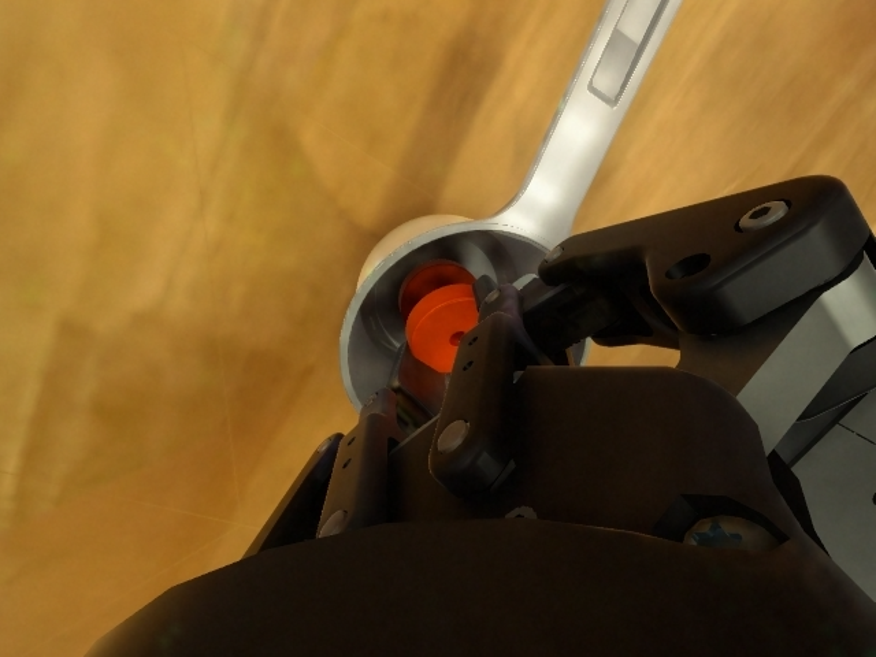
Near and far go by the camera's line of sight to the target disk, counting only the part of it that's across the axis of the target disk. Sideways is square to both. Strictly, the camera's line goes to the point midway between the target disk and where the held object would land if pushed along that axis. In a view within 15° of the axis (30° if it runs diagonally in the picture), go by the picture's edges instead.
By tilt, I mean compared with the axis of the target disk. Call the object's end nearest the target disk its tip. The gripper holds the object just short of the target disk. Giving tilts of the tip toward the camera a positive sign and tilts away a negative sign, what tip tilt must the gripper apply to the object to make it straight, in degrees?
-15.9°
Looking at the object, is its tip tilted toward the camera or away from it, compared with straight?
toward
